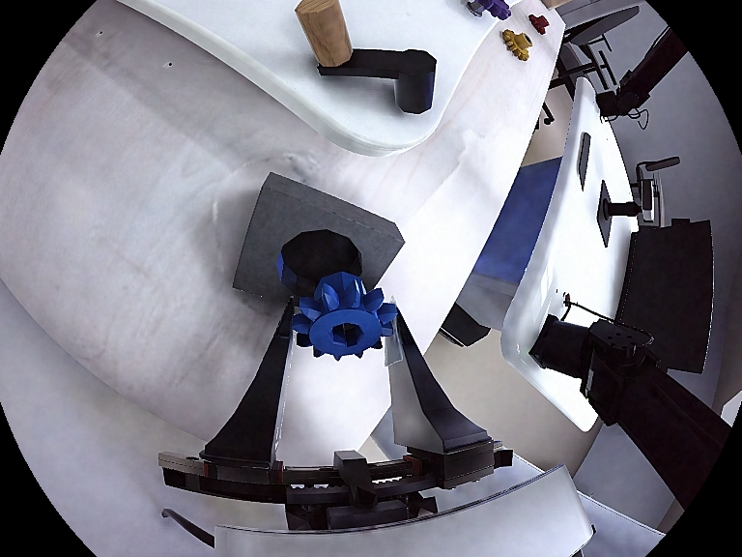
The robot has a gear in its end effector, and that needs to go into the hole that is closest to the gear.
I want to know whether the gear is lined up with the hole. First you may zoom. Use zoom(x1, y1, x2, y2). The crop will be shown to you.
zoom(230, 160, 430, 360)
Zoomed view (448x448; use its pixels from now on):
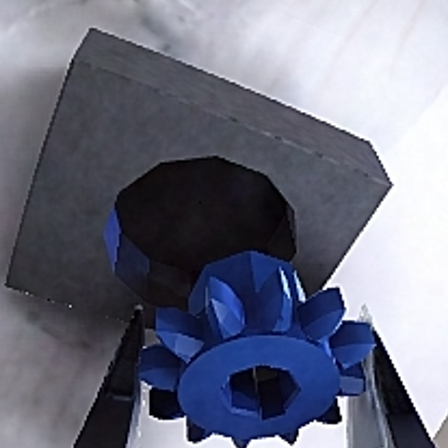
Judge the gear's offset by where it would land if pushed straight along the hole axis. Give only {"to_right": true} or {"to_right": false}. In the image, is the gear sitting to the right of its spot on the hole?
{"to_right": true}
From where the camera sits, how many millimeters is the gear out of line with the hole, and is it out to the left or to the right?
10 mm, to the right
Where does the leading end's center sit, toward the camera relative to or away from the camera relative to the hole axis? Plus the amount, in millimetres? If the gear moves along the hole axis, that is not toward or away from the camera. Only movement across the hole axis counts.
12 mm away
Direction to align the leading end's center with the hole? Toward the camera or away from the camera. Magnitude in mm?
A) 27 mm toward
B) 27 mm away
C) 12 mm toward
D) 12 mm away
C
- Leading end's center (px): (246, 295)
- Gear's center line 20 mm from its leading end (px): (254, 356)
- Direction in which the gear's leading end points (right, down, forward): [-0.17, -0.63, 0.76]
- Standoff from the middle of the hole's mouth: 6 mm
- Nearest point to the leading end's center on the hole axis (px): (201, 259)
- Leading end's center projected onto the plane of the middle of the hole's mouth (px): (244, 279)
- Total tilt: 1 deg
